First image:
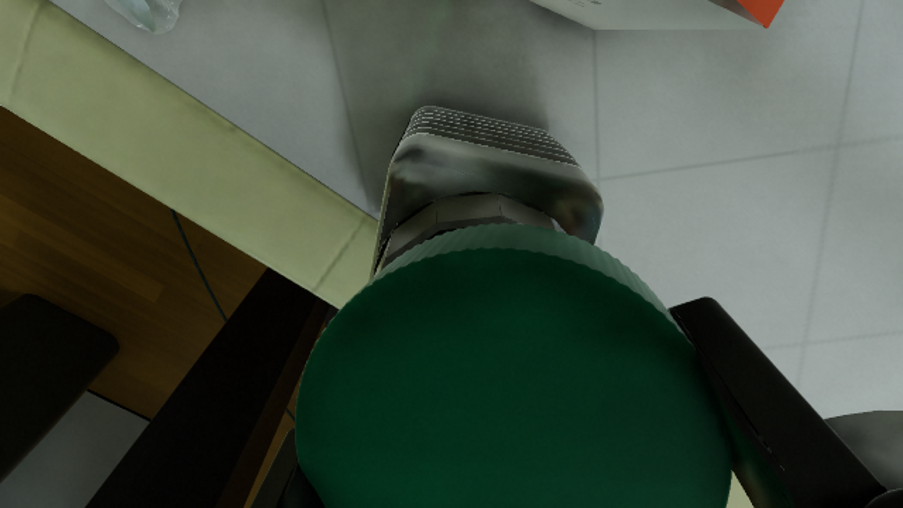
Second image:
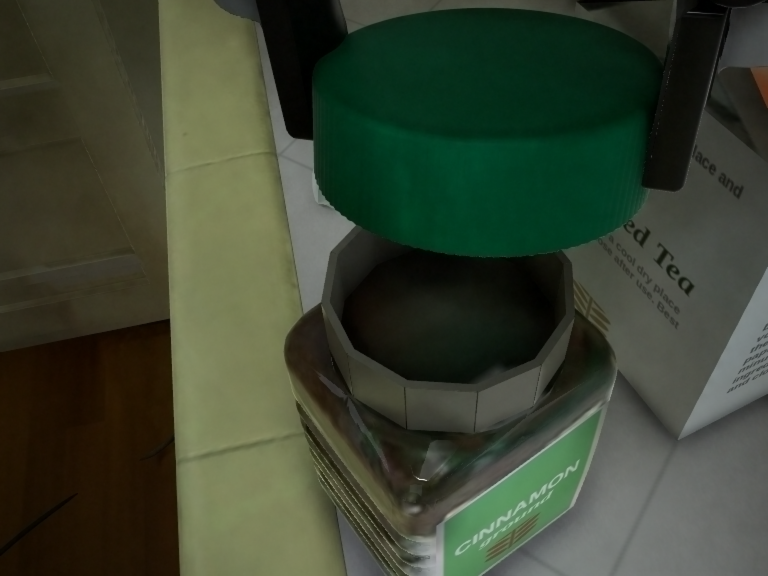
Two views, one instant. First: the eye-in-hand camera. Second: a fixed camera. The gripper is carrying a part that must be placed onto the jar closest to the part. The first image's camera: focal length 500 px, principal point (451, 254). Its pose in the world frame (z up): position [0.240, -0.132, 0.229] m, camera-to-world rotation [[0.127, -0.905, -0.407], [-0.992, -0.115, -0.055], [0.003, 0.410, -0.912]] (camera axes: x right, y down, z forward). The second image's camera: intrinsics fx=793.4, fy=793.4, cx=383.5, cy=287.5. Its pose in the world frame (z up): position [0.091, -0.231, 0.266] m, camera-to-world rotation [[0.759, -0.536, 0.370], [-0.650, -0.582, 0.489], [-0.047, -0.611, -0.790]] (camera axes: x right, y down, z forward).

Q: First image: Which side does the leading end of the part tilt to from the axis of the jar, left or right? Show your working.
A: Leading end at (504, 396)
20 mm back along its center line: (498, 458)
If it were straight, that would be at (517, 483)
The difference has a component of 16.0 px left
At about 6.58 px/mm, that's 16.0 / 6.58 = 2.4 mm
Its tail end leans asin(2.4 / 20) = 7° that way, so its leading end points right
So: Right
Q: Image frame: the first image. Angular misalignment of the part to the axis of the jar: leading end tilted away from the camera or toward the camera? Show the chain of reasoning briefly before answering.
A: Leading end at (504, 396)
20 mm back along its center line: (498, 458)
If it were straight, that would be at (517, 483)
The difference has a component of 22.8 px toward the camera
At about 4.8 px/mm, that's 22.8 / 4.8 = 4.8 mm
Its tail end leans asin(4.8 / 20) = 14° that way, so its leading end points away from the camera
So: Away
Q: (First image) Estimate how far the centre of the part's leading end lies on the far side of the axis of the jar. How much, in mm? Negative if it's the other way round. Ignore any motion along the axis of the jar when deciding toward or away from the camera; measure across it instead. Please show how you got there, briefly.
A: The first image: leading end at (504, 396), jar at (480, 325)
The second image: leading end at (479, 164), jar at (447, 283)
Let g be the gap along the axis, d the offset away from the first image's camera, and s the offset to the right in the first image
s ≈ 3.3 mm
In the first image it looks 13.8 mm out along the axis: 0.54 g + 0.84 d - 0.02 s = 13.8
In the second image it looks 24.2 mm out along the axis: 0.62 g - 0.68 d - 0.4 s = 24.2
Solving: g = 34.8 mm, d = -5.8 mm
So: -5.8
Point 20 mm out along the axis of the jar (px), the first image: (485, 373)
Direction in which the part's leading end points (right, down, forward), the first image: [0.15, -0.20, 0.97]
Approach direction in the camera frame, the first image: [0.00, -0.41, 0.91]
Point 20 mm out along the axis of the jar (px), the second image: (448, 226)
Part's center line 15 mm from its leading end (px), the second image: (484, 94)
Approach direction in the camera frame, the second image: [0.05, 0.61, 0.79]
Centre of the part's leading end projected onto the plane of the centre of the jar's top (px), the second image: (472, 272)
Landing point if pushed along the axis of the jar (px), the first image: (490, 304)
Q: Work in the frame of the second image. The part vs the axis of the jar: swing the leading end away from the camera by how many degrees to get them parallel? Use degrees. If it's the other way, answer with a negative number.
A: 15
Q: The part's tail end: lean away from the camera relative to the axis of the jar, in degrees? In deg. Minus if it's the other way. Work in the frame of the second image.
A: 15
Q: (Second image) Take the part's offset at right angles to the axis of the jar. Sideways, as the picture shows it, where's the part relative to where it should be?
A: Too far right
